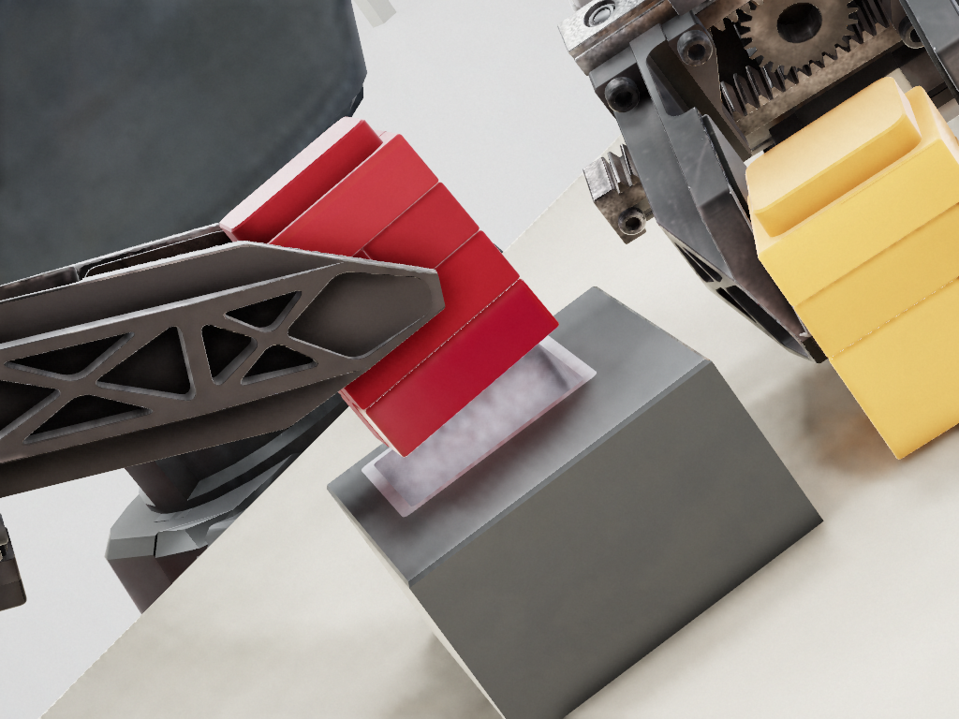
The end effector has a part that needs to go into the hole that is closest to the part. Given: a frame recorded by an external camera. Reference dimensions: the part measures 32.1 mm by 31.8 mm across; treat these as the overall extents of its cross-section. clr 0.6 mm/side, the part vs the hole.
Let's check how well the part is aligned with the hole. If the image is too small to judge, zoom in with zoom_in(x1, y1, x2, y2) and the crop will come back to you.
zoom_in(210, 100, 730, 620)
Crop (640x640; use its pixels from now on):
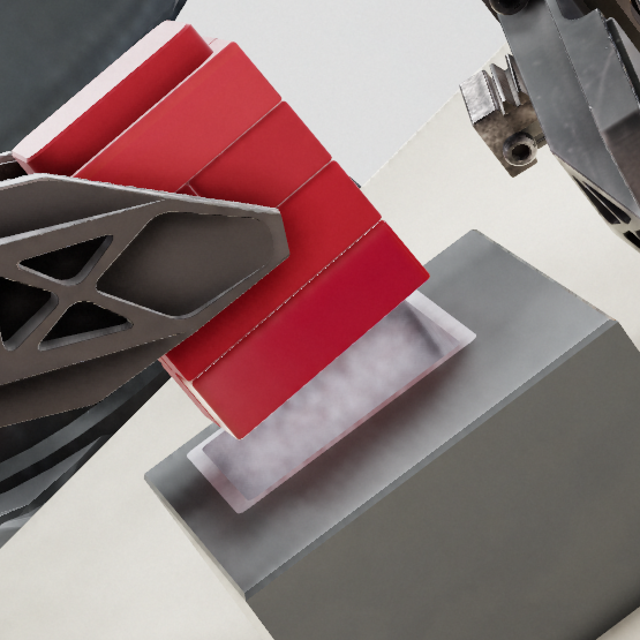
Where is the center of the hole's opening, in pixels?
(328, 397)
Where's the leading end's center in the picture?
(316, 348)
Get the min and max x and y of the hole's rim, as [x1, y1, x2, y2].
[200, 297, 462, 502]
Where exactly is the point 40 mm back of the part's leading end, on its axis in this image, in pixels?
(114, 108)
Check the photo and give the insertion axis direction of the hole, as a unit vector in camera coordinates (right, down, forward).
[0.56, 0.78, 0.26]
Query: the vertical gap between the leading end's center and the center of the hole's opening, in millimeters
6.0 mm
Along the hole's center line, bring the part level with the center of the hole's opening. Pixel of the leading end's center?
(343, 385)
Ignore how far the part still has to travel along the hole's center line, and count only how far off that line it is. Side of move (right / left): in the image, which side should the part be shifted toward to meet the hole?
Left
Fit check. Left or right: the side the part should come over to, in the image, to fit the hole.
Left
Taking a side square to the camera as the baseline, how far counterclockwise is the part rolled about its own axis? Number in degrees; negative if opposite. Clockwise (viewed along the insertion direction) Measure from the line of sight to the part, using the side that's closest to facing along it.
4
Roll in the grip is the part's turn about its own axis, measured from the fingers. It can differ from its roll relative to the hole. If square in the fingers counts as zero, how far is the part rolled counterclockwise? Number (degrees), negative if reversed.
1
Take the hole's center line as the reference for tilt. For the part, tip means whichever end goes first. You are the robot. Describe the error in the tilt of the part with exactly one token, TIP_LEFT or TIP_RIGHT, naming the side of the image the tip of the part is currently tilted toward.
TIP_RIGHT
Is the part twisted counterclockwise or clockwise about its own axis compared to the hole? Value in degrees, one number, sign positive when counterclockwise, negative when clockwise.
1
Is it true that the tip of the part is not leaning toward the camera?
No
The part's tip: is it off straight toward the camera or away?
Toward, by 6°.
